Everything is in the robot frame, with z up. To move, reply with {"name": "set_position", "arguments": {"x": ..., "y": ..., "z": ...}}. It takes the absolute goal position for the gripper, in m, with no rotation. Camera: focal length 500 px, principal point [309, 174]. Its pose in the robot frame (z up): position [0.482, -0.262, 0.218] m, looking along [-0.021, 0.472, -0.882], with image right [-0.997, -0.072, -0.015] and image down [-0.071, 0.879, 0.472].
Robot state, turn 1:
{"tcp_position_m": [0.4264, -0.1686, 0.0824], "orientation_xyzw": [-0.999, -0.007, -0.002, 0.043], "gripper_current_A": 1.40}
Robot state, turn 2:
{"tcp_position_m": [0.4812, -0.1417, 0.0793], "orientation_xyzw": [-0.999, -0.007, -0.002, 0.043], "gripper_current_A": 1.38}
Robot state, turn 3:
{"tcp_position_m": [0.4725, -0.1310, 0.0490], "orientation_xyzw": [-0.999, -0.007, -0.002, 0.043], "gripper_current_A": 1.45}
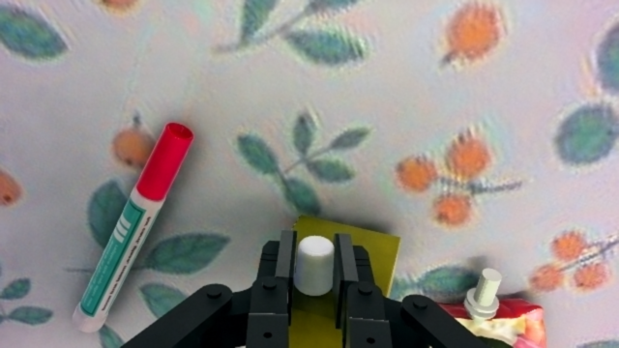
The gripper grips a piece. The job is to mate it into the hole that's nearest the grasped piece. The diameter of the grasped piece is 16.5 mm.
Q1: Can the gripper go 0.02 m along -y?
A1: {"name": "set_position", "arguments": {"x": 0.4725, "y": -0.1510, "z": 0.0490}}
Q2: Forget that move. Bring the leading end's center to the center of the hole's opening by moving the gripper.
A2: {"name": "set_position", "arguments": {"x": 0.4701, "y": -0.1279, "z": 0.0451}}
